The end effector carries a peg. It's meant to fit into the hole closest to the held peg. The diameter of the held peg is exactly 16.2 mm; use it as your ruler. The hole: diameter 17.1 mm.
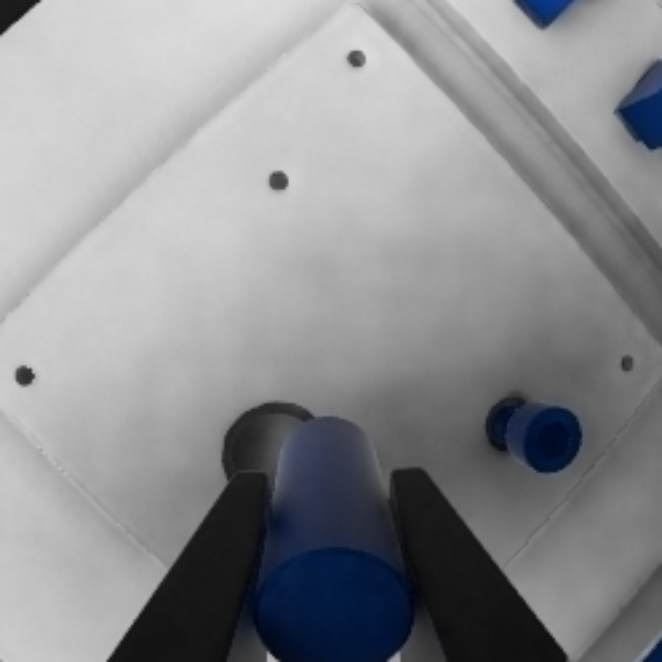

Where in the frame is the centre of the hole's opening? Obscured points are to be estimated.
(276, 456)
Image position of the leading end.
(327, 461)
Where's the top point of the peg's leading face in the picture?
(328, 415)
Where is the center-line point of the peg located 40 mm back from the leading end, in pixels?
(332, 577)
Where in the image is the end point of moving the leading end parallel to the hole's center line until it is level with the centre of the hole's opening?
(310, 439)
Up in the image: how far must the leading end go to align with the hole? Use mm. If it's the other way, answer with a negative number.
-3.2
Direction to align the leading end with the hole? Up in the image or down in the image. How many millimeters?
down, 3.2 mm
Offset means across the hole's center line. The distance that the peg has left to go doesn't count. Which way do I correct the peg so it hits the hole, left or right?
left
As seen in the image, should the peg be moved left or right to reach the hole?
Left
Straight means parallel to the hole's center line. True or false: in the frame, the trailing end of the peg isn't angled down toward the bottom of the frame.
False
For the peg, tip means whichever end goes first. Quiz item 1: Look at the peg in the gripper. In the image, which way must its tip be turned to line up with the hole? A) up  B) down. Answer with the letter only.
B
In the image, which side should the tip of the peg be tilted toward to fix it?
Left
